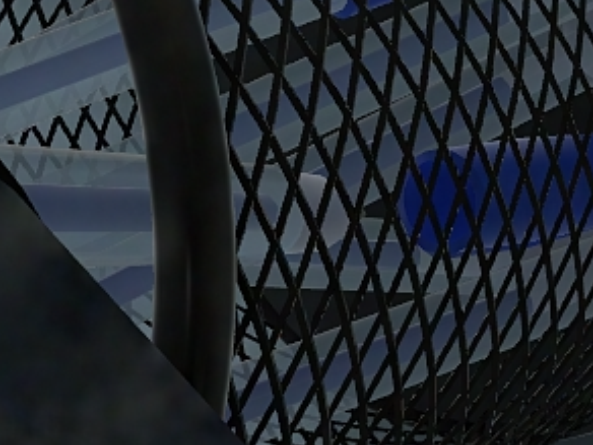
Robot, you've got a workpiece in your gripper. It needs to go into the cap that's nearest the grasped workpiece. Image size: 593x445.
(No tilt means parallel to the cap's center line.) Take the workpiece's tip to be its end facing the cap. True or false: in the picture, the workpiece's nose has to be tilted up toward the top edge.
True

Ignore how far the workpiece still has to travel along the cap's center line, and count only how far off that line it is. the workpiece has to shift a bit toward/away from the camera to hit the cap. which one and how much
toward, 6.4 mm

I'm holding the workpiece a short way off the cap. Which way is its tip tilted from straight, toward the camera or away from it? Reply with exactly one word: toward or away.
away
